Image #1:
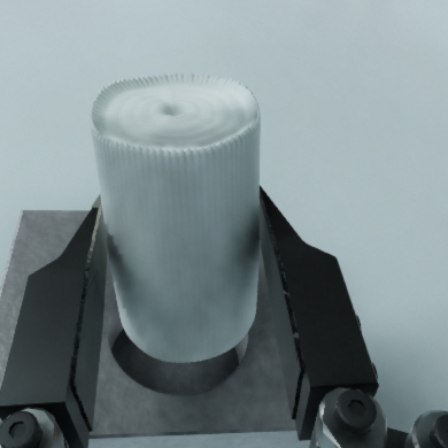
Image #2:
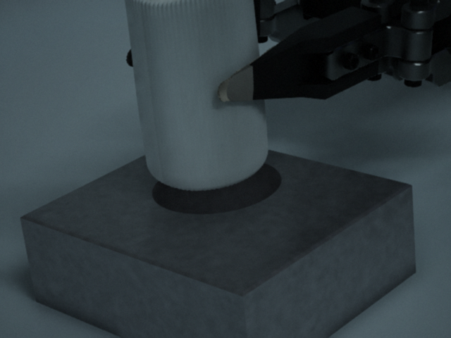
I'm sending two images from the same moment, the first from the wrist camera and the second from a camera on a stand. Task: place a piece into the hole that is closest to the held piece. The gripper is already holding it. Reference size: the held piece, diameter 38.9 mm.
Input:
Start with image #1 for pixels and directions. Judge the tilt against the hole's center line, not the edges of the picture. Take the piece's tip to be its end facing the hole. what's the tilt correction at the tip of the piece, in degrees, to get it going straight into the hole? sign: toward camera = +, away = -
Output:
-5°

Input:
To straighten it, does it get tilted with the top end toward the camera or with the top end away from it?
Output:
Top toward

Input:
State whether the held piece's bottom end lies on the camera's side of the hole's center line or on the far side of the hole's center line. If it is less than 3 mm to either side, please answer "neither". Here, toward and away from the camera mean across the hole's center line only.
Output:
neither

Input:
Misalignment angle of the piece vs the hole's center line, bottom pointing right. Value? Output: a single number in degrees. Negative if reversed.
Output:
7
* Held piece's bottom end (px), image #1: (188, 307)
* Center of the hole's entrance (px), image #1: (178, 325)
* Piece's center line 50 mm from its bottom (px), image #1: (177, 156)
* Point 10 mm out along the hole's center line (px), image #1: (180, 304)
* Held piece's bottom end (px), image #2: (208, 160)
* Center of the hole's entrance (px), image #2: (216, 185)
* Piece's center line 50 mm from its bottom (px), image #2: (191, 15)
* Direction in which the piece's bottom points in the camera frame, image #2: [0.09, 0.84, 0.53]
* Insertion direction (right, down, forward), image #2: [0.10, 0.91, 0.40]
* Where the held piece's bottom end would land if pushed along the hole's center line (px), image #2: (210, 183)
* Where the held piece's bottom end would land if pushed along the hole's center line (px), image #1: (186, 324)

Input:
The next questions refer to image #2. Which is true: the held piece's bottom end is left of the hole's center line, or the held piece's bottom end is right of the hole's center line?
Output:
Left
